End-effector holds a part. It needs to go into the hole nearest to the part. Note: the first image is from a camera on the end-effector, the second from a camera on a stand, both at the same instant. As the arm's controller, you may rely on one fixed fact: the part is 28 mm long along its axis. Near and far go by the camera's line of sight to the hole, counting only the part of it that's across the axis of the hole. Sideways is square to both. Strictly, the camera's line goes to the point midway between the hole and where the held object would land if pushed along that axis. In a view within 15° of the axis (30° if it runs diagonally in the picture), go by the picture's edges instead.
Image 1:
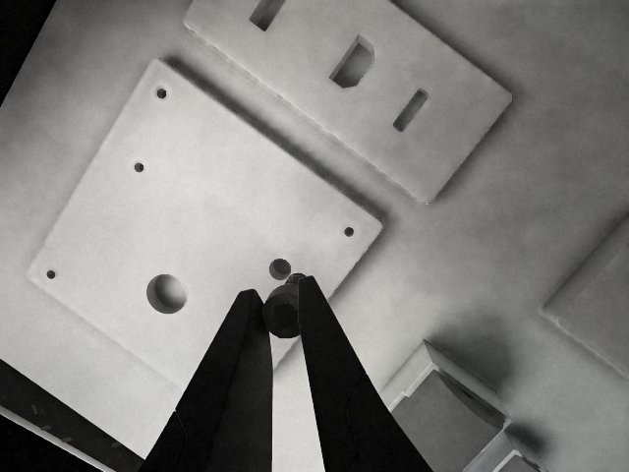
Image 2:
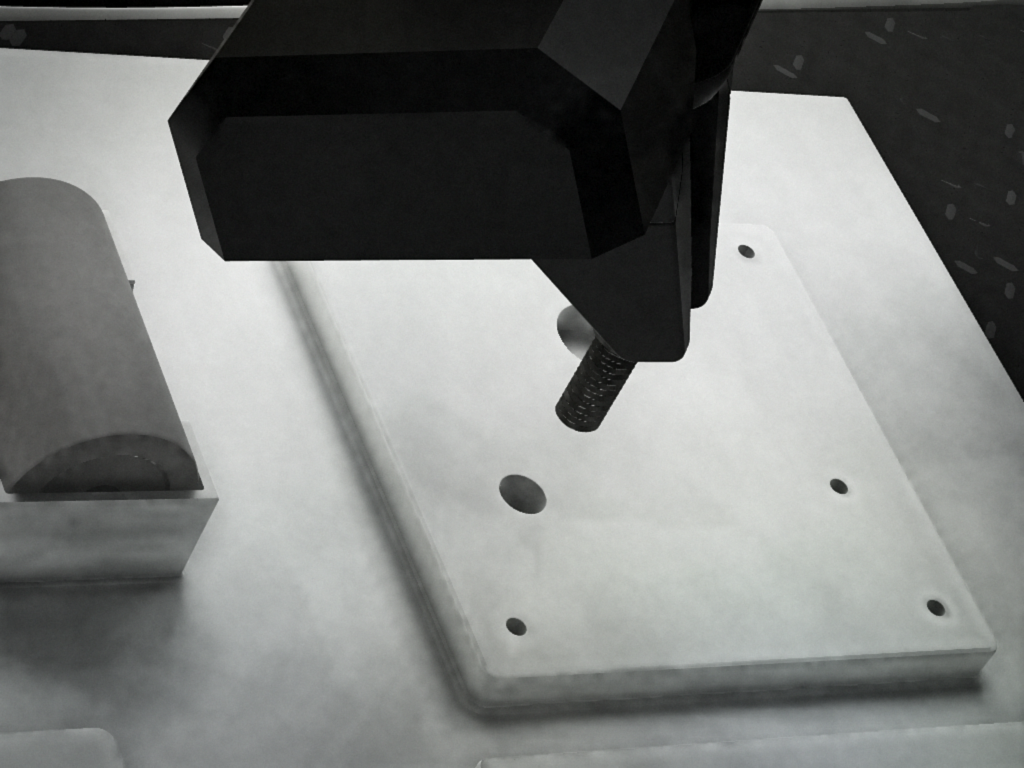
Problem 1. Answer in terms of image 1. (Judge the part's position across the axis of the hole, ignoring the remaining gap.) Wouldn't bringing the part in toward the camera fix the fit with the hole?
No
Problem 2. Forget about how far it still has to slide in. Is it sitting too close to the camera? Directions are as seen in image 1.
Yes
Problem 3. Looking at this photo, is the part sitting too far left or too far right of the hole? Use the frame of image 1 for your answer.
It's sitting too far right.
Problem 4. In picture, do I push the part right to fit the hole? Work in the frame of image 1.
No
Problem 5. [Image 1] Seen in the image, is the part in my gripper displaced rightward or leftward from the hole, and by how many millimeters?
Rightward, 8.4 mm
